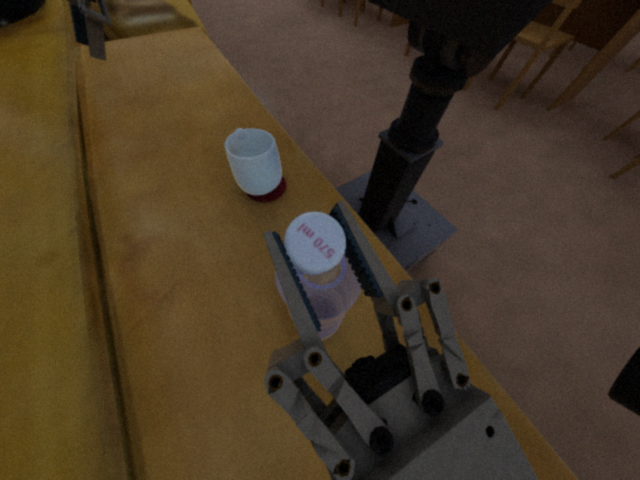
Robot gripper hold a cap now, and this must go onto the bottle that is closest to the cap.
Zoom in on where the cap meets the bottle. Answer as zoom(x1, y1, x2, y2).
zoom(260, 180, 380, 300)
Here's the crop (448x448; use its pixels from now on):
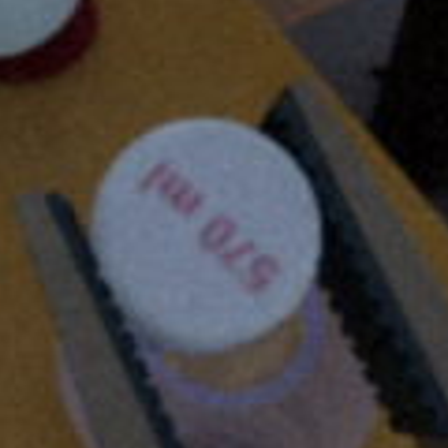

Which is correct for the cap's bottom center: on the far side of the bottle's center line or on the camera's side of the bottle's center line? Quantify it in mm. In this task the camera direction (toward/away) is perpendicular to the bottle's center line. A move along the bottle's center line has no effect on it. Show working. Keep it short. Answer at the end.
Bottom at (192, 251), bottle at (224, 282)
Gap along the axis ≈ 6.9 mm
Pushed straight on, it lands at (193, 269)
Its miss has a component of 13.3 px away from the camera
Scale that way ≈ 5.25 px/mm
Offset = 13.3 / 5.25 = 2.5 mm
=> Far side, 2.5 mm

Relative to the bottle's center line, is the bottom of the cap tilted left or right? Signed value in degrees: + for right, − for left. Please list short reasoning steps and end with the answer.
Bottom at (192, 251)
20 mm back along its center line: (209, 228)
If it were straight, that would be at (190, 187)
The difference has a component of 19.8 px right
At about 7.02 px/mm, that's 19.8 / 7.02 = 2.8 mm
Its upper end leans asin(2.8 / 20) = 8° that way, so its bottom points left
=> -8

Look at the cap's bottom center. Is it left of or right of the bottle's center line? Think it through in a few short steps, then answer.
Bottom at (192, 251), bottle at (224, 282)
Gap along the axis ≈ 6.9 mm
Pushed straight on, it lands at (193, 269)
Its miss has a component of 31.8 px left
Scale that way ≈ 5.81 px/mm
Offset = 31.8 / 5.81 = 5.5 mm
=> Left

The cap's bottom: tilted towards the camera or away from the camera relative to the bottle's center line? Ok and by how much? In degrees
Away, 18°

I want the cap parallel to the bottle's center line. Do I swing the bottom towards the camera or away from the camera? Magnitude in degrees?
Towards, 18°

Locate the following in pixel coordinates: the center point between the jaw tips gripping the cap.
(166, 165)

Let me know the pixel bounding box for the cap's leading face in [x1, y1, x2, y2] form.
[89, 153, 292, 354]

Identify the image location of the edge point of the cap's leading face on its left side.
(88, 247)

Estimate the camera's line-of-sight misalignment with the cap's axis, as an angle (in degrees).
12°

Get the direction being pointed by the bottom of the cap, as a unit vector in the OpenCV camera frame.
[-0.16, 0.20, 0.97]

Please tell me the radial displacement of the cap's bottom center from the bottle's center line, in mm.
6.0 mm

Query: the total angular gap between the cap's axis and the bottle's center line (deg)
19°
